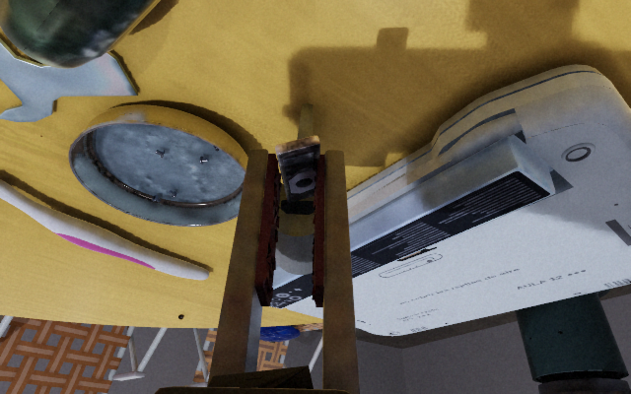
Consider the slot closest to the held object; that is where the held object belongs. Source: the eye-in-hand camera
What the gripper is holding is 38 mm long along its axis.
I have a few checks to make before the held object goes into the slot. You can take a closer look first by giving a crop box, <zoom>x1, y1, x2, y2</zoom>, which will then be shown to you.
<zoom>220, 60, 400, 240</zoom>
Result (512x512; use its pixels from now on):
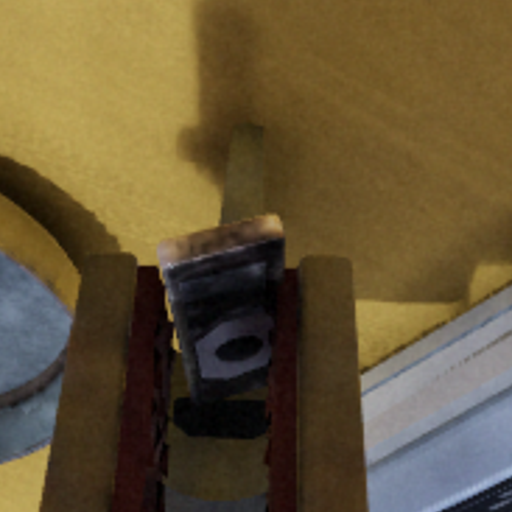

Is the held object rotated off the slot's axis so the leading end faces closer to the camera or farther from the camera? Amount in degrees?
Farther, 12.8°

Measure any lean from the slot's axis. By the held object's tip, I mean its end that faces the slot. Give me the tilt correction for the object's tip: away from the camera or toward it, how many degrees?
Toward the camera, 12.8°

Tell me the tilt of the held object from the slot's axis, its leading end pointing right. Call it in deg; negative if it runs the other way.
1.0

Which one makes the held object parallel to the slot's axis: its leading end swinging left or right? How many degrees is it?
Left, 1.0°

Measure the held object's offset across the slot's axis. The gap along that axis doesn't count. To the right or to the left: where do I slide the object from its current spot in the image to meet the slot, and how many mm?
To the left, 1.6 mm

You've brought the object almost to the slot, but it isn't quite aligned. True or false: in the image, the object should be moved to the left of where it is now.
True

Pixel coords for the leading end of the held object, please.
(235, 386)

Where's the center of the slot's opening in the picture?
(223, 418)

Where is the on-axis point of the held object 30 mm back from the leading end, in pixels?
(226, 275)

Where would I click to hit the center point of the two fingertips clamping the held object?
(221, 311)

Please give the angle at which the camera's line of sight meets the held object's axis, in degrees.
21.0°

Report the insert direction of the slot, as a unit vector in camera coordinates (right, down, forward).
[-0.01, 0.55, 0.83]

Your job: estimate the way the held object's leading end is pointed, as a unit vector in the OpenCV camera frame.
[0.00, 0.35, 0.94]

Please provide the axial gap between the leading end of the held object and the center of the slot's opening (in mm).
7.5 mm

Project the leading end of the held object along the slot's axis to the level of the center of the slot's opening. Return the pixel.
(236, 418)
